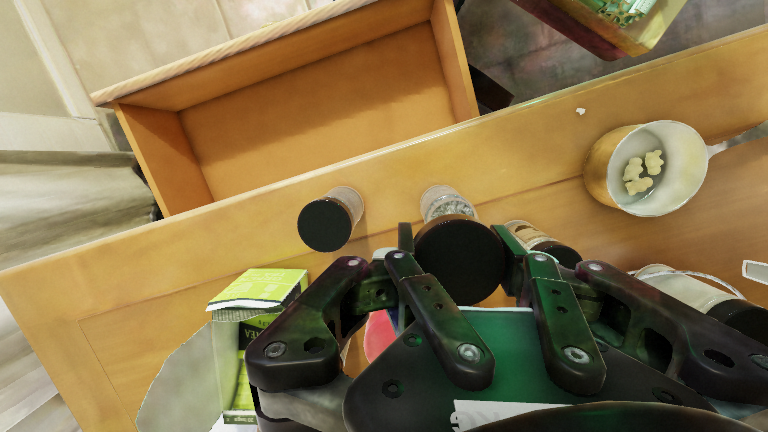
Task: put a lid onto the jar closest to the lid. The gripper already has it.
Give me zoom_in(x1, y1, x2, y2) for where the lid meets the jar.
zoom_in(340, 160, 510, 330)
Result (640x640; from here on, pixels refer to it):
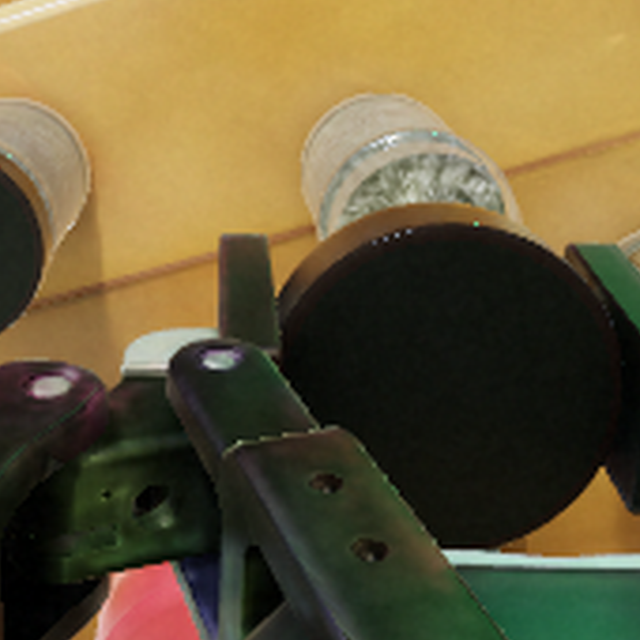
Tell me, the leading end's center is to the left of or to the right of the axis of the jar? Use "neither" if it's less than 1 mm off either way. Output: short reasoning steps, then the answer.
Leading end at (427, 361), jar at (418, 229)
Gap along the axis ≈ 101.9 mm
Pushed straight on, it lands at (349, 202)
Its miss has a component of 69.7 px left
Scale that way ≈ 4.55 px/mm
Offset = 69.7 / 4.55 = 15.3 mm
=> left
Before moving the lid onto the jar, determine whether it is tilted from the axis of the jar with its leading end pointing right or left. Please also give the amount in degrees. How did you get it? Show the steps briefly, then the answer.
Leading end at (427, 361)
10 mm back along its center line: (441, 389)
If it were straight, that would be at (440, 388)
The difference has a component of 1.0 px right
At about 7.95 px/mm, that's 1.0 / 7.95 = 0.1 mm
Its tail end leans asin(0.1 / 10) = 1° that way, so its leading end points left
=> left, 1°
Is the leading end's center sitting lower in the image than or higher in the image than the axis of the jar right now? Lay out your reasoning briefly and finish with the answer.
Leading end at (427, 361), jar at (418, 229)
Gap along the axis ≈ 101.9 mm
Pushed straight on, it lands at (349, 202)
Its miss has a component of 26.5 px toward the top of the picture
Scale that way ≈ 4.4 px/mm
Offset = 26.5 / 4.4 = 6.0 mm
=> higher
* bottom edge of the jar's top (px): (413, 323)
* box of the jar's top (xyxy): [320, 133, 517, 322]
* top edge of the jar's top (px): (423, 131)
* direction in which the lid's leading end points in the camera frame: [0.04, -0.23, 0.97]
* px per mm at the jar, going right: 4.5
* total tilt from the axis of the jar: 1°
